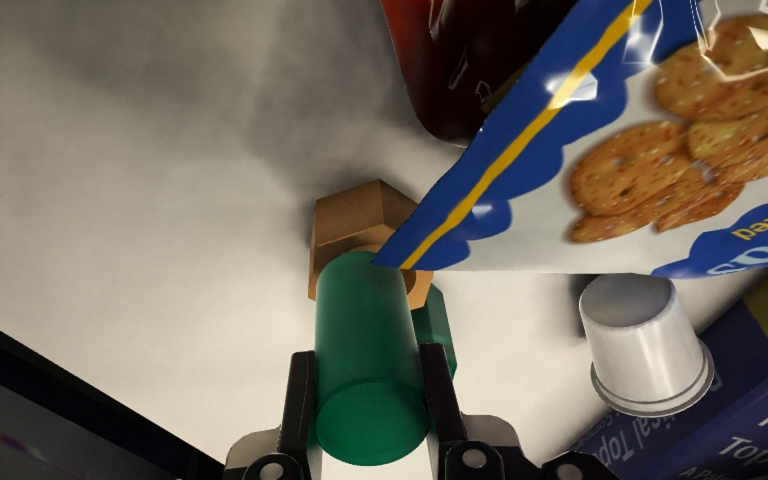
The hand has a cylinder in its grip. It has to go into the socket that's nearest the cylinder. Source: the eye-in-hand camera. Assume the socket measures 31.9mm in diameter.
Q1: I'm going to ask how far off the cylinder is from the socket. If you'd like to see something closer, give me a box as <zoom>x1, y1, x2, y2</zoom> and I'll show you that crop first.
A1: <zoom>140, 80, 540, 480</zoom>
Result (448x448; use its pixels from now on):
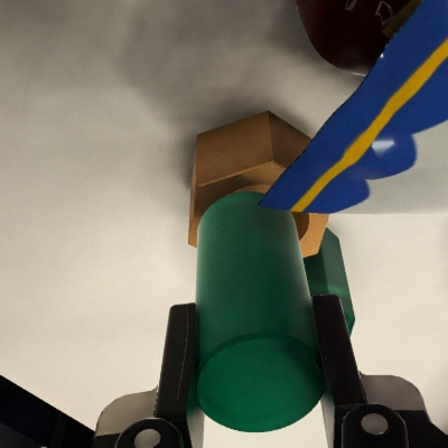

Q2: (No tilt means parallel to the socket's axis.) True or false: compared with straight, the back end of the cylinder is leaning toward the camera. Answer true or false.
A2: true

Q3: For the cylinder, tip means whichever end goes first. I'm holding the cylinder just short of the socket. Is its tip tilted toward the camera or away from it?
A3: Away from the camera.
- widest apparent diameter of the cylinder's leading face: 99 px
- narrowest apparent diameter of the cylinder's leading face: 83 px

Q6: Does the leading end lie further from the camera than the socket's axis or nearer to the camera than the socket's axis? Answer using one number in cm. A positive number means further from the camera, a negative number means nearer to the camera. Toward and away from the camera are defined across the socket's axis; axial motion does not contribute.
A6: -0.7

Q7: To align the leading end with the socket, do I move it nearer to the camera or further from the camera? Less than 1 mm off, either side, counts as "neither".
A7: further
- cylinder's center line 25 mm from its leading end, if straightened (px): (250, 299)
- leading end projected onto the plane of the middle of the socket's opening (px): (245, 207)
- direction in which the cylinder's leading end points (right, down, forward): [-0.07, -0.46, 0.88]
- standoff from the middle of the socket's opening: 1.1 cm
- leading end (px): (247, 233)
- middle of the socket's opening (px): (259, 222)
